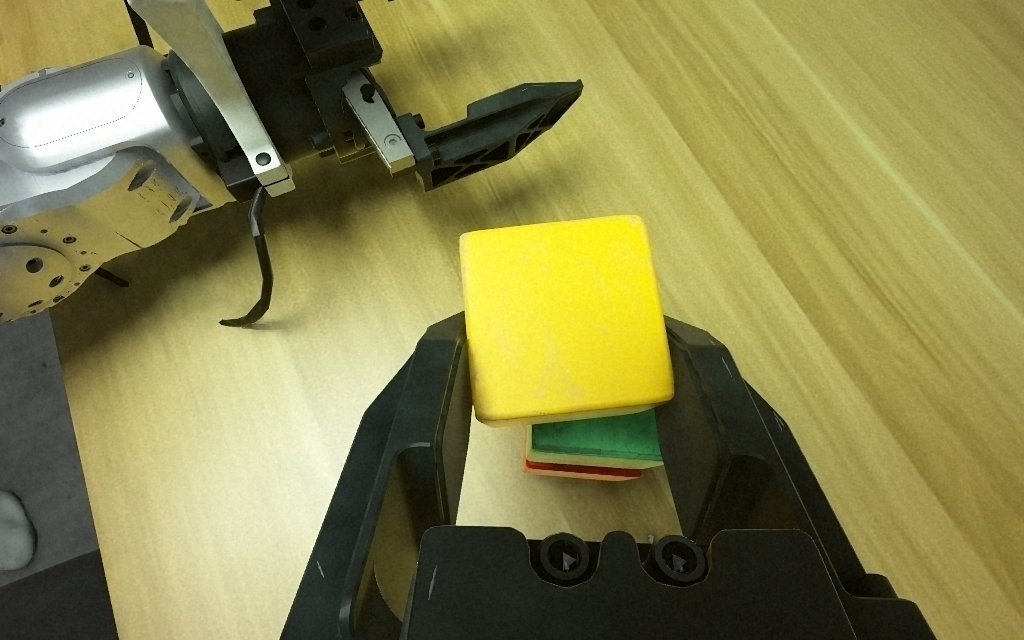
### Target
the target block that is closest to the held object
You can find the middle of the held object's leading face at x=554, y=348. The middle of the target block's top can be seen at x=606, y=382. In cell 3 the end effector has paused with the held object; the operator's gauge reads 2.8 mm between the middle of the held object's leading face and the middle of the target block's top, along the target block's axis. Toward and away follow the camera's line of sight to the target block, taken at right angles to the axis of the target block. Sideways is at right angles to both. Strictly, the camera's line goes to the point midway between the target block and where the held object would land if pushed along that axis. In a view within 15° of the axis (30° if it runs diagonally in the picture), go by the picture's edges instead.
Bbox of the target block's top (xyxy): [530, 309, 682, 462]
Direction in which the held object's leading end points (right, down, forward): [0.04, 0.24, 0.97]
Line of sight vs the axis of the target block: 16 deg
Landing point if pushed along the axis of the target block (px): x=553, y=351
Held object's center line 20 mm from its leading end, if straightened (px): x=562, y=325
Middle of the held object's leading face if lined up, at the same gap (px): x=608, y=380

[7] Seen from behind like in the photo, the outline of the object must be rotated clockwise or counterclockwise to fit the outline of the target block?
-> clockwise

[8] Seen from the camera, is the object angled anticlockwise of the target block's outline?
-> Yes

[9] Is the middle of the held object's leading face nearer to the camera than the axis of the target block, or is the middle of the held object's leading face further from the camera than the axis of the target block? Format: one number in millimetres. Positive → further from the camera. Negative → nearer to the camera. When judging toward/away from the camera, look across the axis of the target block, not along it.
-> 0.4

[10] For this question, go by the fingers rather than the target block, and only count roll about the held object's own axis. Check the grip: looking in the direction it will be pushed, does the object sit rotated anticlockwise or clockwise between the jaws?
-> It sits rotated anticlockwise between the jaws.

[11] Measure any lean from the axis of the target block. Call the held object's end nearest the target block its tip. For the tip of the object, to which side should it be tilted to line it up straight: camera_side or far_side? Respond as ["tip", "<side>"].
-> ["tip", "camera_side"]
